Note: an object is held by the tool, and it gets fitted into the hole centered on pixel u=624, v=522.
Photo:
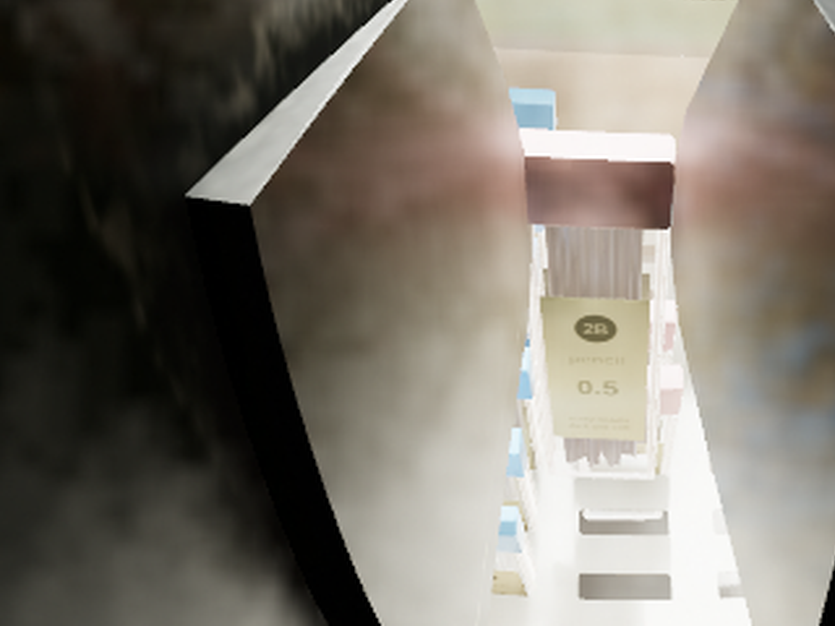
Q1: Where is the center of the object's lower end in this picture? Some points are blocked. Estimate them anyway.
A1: (601, 466)
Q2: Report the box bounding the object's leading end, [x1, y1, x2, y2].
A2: [547, 450, 654, 481]
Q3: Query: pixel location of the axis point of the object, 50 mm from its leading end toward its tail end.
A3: (595, 284)
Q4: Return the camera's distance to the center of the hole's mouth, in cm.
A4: 17.1 cm
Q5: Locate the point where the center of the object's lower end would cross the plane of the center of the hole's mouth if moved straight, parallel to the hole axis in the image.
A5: (602, 510)
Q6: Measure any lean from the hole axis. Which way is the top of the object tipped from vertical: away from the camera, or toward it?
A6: away
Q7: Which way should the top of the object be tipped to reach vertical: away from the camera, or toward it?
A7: toward
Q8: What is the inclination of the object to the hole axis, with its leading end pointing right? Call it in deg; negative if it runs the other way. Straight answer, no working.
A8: +0.9
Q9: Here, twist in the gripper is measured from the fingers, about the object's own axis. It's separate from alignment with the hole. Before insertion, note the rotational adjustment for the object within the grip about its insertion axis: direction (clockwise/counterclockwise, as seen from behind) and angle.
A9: Counterclockwise, 3.3°
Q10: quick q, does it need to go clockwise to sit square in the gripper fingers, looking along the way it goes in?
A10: no
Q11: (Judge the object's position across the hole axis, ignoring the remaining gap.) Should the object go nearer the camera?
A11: Yes
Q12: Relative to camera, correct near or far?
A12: Near
